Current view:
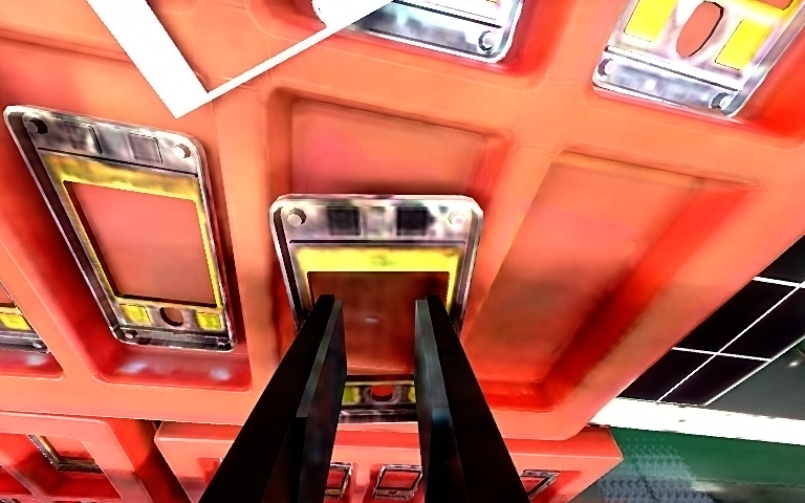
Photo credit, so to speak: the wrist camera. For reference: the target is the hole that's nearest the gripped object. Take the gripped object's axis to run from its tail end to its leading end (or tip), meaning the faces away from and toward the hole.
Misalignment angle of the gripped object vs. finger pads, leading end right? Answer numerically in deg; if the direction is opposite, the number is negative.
0
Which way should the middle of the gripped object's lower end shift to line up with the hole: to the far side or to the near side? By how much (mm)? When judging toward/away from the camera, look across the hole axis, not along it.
0.1 mm to the near side
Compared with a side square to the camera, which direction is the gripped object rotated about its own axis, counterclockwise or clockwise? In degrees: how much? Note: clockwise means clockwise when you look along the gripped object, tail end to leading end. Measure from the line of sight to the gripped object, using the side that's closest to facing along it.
2° counterclockwise
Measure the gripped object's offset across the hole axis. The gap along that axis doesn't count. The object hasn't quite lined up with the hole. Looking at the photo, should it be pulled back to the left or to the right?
It should be pulled back to the left.
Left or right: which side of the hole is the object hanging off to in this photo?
right
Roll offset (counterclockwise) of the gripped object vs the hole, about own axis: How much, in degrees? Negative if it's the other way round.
9
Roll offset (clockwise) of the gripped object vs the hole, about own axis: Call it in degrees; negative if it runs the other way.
-9
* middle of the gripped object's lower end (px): (381, 333)
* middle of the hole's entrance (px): (365, 300)
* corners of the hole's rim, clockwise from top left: (258, 82), (516, 133), (415, 402), (281, 393)
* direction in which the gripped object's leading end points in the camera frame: [-0.03, -0.55, 0.84]
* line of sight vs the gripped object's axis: 49°
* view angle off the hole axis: 43°
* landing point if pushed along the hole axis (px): (382, 301)
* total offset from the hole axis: 6.1 mm
